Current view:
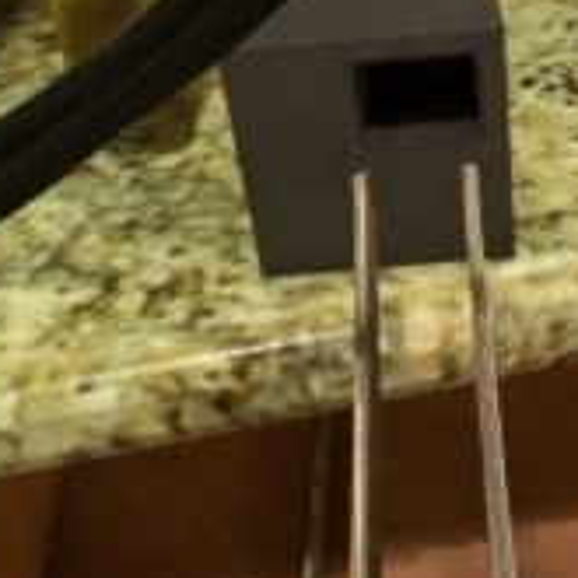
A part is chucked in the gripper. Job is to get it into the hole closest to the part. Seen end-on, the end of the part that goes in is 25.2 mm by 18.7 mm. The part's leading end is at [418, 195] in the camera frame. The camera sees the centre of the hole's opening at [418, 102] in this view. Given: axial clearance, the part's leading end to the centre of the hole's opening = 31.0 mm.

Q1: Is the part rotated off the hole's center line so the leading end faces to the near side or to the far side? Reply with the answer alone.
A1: near side
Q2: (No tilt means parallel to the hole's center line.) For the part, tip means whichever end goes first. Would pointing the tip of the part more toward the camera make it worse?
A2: Yes
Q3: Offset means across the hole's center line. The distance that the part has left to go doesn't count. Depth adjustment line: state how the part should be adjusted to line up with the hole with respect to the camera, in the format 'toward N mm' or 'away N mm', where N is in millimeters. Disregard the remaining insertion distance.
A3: toward 6.5 mm
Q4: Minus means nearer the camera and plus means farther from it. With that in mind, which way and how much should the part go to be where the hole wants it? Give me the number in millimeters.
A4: -6.5 mm
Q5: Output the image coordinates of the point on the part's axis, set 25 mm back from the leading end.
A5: [422, 288]
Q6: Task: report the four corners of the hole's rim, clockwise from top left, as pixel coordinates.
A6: [351, 63], [476, 53], [482, 138], [362, 148]
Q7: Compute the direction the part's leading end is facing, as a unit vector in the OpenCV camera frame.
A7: [-0.06, -0.70, 0.71]
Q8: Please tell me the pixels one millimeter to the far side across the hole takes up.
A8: 3.9
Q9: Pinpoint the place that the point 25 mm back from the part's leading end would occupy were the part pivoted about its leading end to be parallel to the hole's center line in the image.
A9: [421, 264]
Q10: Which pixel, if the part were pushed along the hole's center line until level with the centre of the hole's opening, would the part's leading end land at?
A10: [415, 127]
